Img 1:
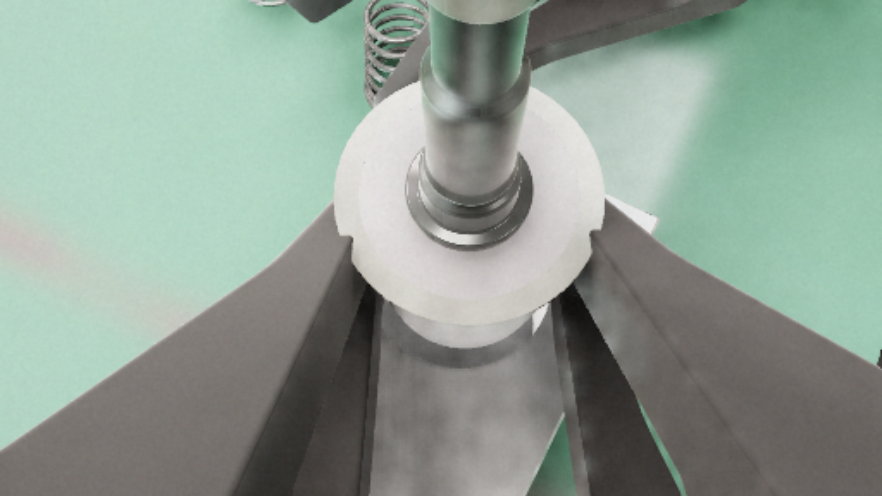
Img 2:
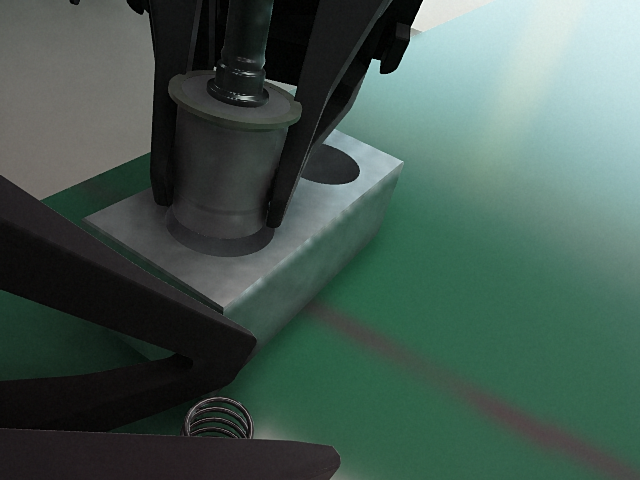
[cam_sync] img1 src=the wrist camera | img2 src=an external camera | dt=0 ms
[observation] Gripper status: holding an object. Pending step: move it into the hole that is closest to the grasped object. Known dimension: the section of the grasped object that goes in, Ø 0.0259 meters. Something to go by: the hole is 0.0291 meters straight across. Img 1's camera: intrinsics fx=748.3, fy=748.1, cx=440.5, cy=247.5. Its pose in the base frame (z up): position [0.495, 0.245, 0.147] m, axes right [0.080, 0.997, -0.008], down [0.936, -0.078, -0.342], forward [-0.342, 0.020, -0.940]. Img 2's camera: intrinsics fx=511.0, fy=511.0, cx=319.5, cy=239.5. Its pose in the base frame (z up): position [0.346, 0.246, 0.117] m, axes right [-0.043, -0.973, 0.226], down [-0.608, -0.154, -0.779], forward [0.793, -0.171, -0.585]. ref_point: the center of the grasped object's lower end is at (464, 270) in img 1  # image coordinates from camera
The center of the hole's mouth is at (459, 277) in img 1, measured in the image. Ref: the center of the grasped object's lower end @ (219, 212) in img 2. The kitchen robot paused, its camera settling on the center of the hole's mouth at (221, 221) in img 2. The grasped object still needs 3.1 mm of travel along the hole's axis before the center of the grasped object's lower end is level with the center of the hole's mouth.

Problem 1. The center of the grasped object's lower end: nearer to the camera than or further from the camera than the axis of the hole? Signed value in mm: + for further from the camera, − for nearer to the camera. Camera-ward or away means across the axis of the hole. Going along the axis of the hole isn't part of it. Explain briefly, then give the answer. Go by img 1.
Img 1: leading end at (464, 270), hole at (459, 277)
Img 2: leading end at (219, 212), hole at (221, 221)
Let g be the gap along the axis, d the offset away from img 1's camera, and s the offset to the right in img 1
s ≈ 0.7 mm
In img 1 it looks 1.1 mm out along the axis: 0.31 g + 0.95 d - 0.01 s = 1.1
In img 2 it looks 2.5 mm out along the axis: 0.81 g - 0.58 d + 0.1 s = 2.5
Solving: g = 3.1 mm, d = 0.2 mm
=> 0.2

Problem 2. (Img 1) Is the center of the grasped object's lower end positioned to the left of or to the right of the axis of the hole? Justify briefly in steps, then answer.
Leading end at (464, 270), hole at (459, 277)
Gap along the axis ≈ 3.1 mm
Pushed straight in, it lands at (463, 276)
Its miss has a component of 4.5 px to the right
Scale that way ≈ 6.32 px/mm
Offset = 4.5 / 6.32 = 0.7 mm
=> right

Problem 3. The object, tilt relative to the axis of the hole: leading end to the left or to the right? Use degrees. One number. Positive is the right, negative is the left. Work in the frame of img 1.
0

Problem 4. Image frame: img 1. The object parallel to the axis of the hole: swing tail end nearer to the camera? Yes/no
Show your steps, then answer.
If it were straight, the object would be seen about 18° from end-on
It's seen about 16° from end-on
Its tail end leans 18 - 16 = 2° nearer to the camera, so its leading end points further from the camera
=> no
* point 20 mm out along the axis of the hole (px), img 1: (461, 231)
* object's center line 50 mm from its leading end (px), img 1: (472, 120)
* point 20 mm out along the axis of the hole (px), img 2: (230, 157)
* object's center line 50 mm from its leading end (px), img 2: (249, 16)
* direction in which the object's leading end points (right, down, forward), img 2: [-0.23, 0.80, 0.55]
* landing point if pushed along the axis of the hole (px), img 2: (218, 221)
